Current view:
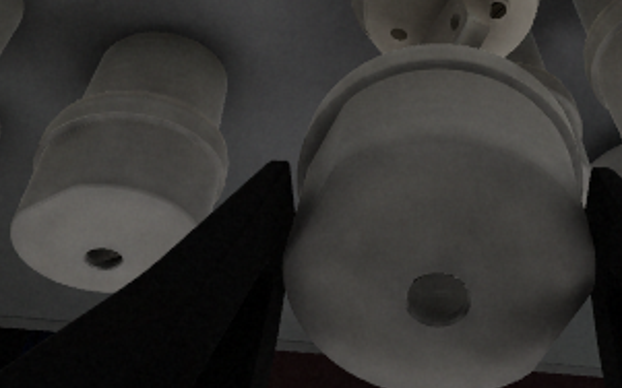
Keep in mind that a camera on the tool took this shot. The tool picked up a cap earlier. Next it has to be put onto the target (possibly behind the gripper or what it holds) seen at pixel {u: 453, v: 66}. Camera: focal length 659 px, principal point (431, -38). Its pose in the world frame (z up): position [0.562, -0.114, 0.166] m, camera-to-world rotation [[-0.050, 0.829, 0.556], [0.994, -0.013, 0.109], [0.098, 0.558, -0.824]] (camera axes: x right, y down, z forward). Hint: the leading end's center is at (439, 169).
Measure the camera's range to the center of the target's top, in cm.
14.6 cm
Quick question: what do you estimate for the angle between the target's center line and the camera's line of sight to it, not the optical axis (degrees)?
44°
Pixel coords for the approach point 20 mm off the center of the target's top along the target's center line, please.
(466, 137)
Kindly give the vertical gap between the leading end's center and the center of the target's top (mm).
26.8 mm
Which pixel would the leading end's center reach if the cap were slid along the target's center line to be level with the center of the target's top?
(426, 69)
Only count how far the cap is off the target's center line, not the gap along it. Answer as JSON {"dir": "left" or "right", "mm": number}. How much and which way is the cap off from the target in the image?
{"dir": "left", "mm": 6.0}
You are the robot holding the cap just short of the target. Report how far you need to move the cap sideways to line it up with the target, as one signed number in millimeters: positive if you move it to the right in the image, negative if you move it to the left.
+6.0 mm
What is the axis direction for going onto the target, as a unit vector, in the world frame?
[0.00, 0.00, -1.00]
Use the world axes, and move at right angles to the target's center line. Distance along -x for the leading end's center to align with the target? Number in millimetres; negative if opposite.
0.6
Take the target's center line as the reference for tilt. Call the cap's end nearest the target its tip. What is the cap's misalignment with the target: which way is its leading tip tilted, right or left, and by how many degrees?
Right, 4 degrees
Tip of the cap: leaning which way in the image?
Right
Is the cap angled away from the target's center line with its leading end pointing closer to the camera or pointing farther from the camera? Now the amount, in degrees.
farther, 19°
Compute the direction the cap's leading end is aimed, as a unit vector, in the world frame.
[0.30, 0.13, -0.94]
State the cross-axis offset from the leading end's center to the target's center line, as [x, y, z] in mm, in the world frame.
[-0.6, 6.0, 0.0]
